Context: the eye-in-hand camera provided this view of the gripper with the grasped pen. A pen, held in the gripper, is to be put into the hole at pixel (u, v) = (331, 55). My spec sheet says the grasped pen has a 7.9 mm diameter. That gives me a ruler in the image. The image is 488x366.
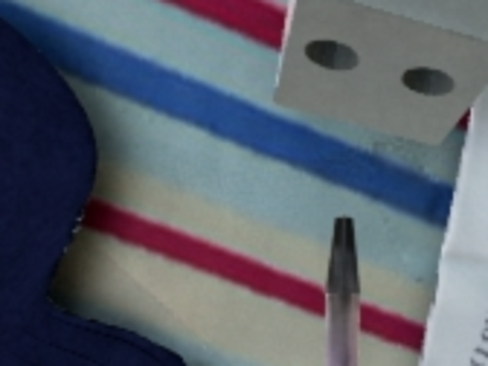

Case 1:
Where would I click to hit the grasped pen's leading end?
x=344, y=213

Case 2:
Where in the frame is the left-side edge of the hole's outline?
x=303, y=49

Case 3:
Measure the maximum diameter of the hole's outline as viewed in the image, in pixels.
57 px

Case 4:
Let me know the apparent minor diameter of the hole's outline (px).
28 px

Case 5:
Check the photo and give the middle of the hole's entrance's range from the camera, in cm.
18.9 cm

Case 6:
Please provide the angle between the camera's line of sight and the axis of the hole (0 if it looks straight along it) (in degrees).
63°

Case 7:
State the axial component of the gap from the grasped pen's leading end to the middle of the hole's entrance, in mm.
29.3 mm

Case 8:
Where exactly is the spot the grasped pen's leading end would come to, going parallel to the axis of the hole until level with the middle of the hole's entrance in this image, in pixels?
x=366, y=78

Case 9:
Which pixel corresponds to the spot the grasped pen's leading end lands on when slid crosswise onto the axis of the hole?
x=308, y=196

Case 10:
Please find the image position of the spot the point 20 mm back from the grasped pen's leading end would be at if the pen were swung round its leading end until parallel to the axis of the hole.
x=329, y=305

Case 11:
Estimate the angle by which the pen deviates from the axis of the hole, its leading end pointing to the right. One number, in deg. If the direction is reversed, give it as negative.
-9

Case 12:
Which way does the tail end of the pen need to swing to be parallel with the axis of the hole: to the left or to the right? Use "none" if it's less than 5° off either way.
left

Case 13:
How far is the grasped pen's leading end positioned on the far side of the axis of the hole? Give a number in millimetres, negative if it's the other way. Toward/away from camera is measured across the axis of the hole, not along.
+6.2

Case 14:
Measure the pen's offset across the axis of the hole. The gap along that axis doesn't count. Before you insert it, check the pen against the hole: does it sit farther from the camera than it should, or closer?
Farther

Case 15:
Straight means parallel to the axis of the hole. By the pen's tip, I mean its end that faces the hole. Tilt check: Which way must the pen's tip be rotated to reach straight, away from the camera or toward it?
The tip must be rotated 9° away from the camera.
